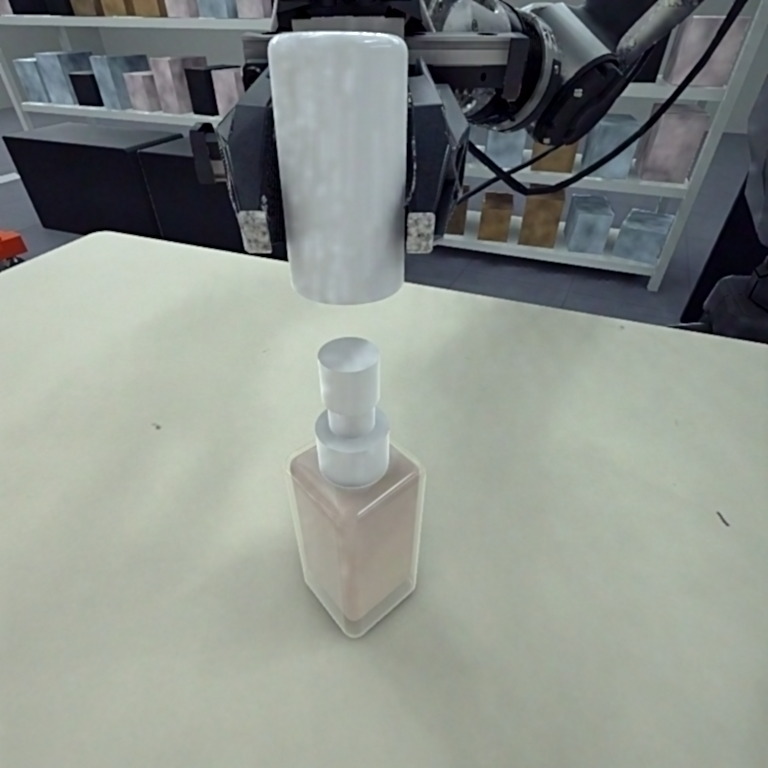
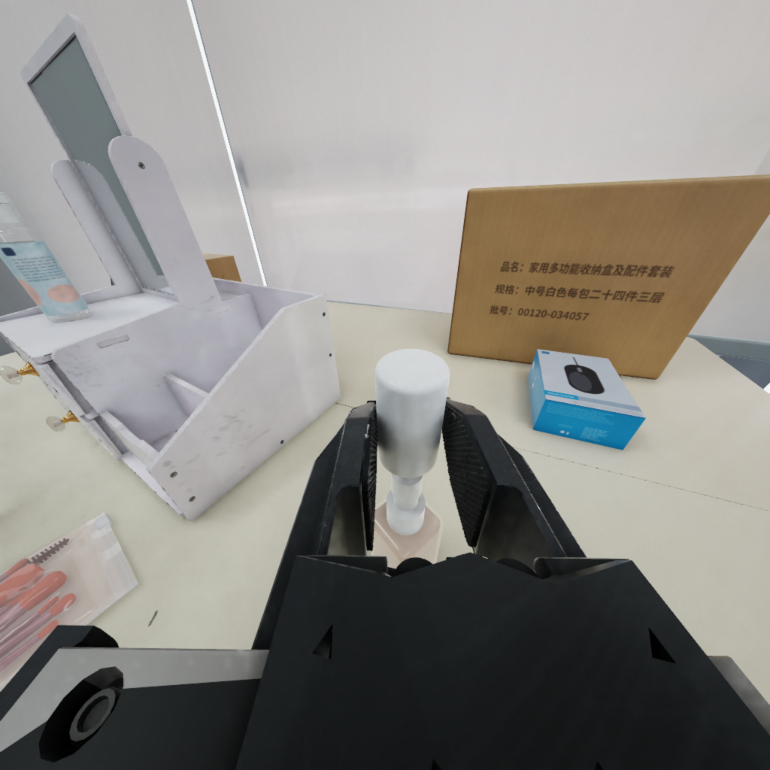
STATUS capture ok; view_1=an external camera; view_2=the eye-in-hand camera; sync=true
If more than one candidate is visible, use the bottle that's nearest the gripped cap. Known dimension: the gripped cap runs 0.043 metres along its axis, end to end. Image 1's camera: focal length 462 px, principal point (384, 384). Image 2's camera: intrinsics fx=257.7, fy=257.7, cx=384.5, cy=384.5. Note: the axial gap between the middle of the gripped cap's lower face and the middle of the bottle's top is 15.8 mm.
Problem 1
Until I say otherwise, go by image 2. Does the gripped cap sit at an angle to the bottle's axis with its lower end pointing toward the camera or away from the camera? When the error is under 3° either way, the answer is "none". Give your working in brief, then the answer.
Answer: If it were straight, the gripped cap would be seen about 42° from end-on
It's seen about 37° from end-on
Its top leans 42 - 37 = 5° toward the camera, so its lower end points away from the camera
Final answer: Away
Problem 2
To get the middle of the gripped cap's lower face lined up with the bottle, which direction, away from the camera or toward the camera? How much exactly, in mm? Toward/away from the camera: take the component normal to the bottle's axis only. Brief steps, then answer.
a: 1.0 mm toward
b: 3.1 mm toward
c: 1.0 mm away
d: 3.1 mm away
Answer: Image 2: lower end at (407, 451), bottle at (407, 470)
Image 1: lower end at (347, 282), bottle at (348, 350)
Let g be the gap along the axis, d the offset away from image 2's camera, and s the offset to the right in image 2
s ≈ -0.1 mm
In image 2 it looks 7.2 mm out along the axis: 0.61 g + 0.79 d = 7.2
In image 1 it looks 14.7 mm out along the axis: 0.82 g - 0.56 d + 0.09 s = 14.7
Solving: g = 15.8 mm, d = -3.1 mm
Final answer: d
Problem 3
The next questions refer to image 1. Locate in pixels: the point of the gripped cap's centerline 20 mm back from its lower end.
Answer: (343, 183)
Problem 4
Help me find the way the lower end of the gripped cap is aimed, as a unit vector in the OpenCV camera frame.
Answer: [-0.01, 0.83, 0.56]
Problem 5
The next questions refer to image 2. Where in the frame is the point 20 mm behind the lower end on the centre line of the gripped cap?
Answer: (409, 417)
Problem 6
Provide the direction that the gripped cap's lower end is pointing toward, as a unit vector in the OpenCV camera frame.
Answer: [0.02, 0.78, 0.62]
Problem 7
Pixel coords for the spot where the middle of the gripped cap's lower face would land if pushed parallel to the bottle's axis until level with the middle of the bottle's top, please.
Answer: (406, 476)
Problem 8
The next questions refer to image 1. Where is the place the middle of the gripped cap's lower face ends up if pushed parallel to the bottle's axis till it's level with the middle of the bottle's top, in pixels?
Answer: (350, 343)
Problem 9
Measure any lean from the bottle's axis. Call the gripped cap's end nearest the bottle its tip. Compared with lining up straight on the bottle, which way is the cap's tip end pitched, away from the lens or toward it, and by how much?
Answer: Toward the lens, 4°
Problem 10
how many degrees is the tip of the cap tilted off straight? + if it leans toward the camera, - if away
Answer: +4°
